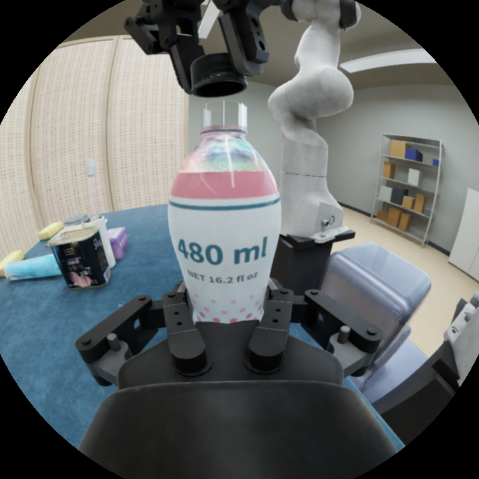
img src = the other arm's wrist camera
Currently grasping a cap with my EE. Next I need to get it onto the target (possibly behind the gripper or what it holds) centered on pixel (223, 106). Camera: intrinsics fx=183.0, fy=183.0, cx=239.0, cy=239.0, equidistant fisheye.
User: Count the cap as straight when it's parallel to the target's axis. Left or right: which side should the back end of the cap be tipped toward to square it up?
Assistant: Right
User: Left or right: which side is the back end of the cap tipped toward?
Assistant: Left
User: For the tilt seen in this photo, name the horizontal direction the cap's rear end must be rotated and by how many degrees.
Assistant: Right, 6.7°
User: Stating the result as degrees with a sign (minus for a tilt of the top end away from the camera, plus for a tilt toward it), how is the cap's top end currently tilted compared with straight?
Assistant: +2.7°
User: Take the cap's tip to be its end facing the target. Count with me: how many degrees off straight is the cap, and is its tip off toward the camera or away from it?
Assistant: 2.7 degrees, away from the camera.
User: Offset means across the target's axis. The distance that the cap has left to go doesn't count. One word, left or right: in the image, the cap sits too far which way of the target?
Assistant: left
